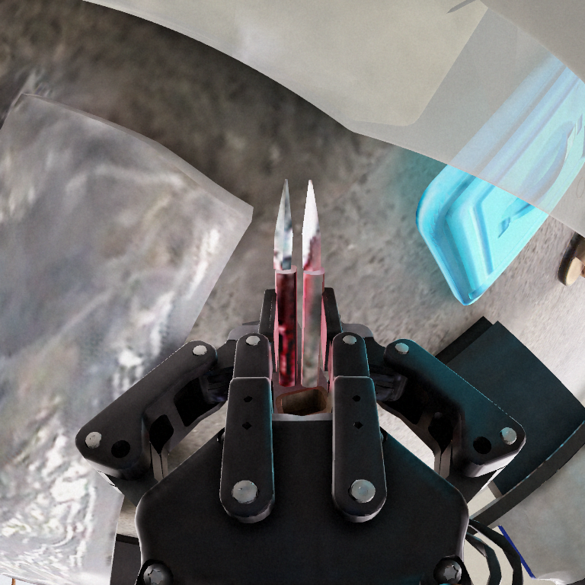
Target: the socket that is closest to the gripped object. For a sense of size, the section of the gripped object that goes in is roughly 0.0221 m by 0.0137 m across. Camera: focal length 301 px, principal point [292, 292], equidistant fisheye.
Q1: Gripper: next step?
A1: Swing the gripped object's tail end 12° closer to the camera, pivoting on its leading end. Twist it 18° counterclockwise, as seen from its tail end. Move the gripped object 2.8 mm right and 14.0 mm closer to the camera. Then slide it straight in.

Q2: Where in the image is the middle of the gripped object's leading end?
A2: [299, 379]

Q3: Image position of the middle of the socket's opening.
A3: [303, 403]

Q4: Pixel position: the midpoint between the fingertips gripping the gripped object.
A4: [299, 304]

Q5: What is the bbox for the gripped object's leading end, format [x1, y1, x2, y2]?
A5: [279, 372, 318, 387]

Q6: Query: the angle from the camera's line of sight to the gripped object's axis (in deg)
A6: 52°

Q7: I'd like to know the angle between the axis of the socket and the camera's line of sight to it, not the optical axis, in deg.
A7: 35°

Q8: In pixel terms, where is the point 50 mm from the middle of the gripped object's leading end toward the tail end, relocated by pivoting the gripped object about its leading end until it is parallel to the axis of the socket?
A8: [300, 307]

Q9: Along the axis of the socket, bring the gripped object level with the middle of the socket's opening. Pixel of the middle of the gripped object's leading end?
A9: [299, 383]
